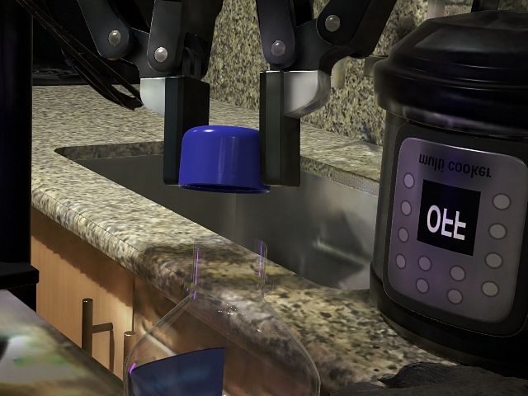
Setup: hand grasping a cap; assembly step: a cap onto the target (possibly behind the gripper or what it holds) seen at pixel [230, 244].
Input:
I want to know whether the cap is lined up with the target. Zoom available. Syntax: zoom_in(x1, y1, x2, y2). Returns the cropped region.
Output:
zoom_in(130, 80, 320, 270)
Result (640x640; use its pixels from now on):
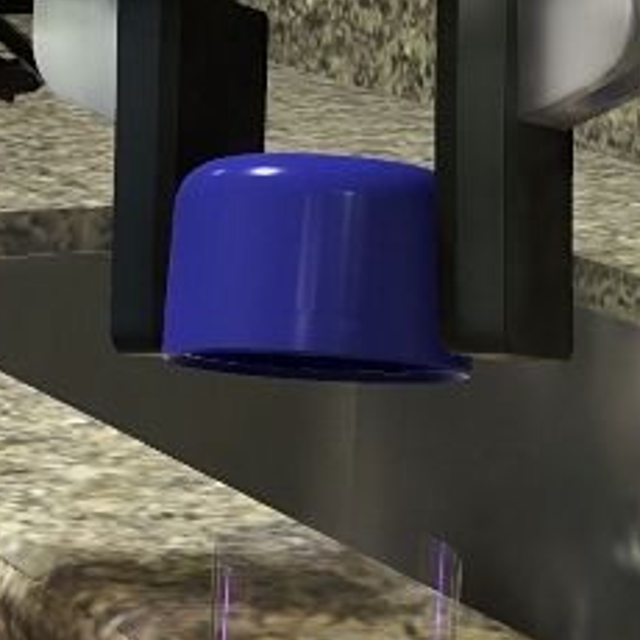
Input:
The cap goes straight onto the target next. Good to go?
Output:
No. Swing the cap's upper end 18° to the near side, pivoting on its lower end. Move the cap 3 mm right. Then guide it straight on.
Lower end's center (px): [317, 369]
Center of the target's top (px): [337, 553]
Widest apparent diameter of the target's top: 247 px
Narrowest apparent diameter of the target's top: 73 px
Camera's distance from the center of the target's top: 30.7 cm
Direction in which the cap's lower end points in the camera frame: [-0.05, 1.00, -0.07]
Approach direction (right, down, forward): [-0.07, 0.97, 0.24]
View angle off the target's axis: 73°
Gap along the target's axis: 19 mm
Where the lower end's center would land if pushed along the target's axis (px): [307, 551]
